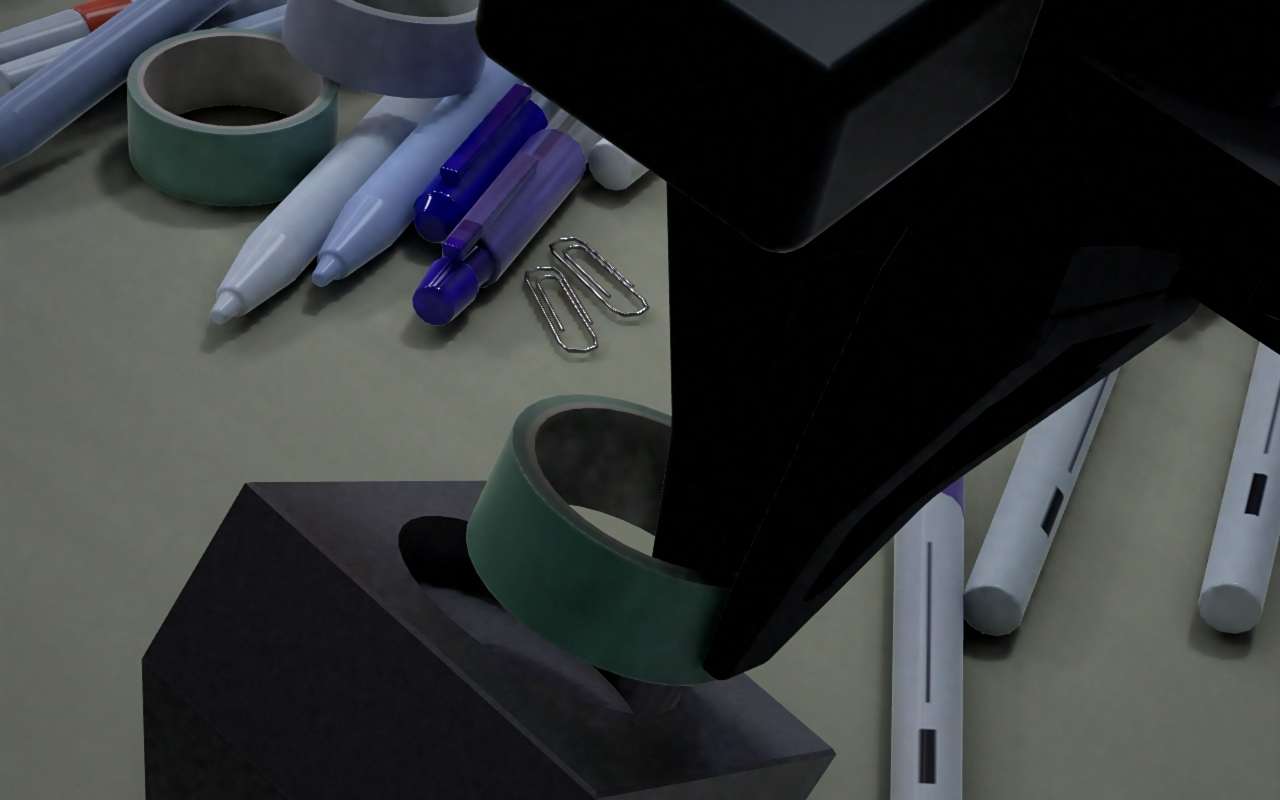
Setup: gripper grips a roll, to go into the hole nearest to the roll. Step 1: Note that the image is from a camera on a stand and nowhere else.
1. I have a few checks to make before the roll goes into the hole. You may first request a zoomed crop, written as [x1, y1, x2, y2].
[360, 260, 900, 800]
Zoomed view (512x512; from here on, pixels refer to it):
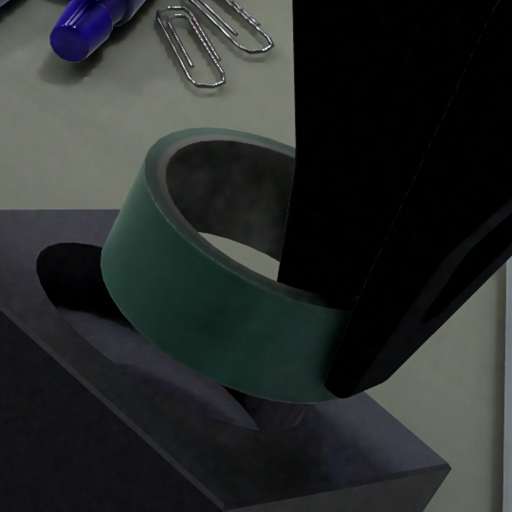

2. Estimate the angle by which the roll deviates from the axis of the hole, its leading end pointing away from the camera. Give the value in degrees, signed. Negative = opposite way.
11

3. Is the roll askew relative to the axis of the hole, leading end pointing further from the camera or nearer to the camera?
further

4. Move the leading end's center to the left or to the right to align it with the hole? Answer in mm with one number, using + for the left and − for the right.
6

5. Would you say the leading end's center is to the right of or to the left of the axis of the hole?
right

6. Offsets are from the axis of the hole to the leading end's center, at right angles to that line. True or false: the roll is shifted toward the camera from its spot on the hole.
True

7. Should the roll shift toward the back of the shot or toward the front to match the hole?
Toward the back

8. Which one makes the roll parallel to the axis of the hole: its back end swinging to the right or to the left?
right
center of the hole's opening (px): (171, 334)
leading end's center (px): (237, 307)
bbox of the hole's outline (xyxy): [36, 242, 305, 430]
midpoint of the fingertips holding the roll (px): (323, 367)
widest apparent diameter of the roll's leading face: 294 px
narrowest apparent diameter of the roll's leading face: 147 px
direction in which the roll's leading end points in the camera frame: [-0.39, 0.80, 0.45]
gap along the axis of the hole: 11 mm
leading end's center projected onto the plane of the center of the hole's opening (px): (199, 367)
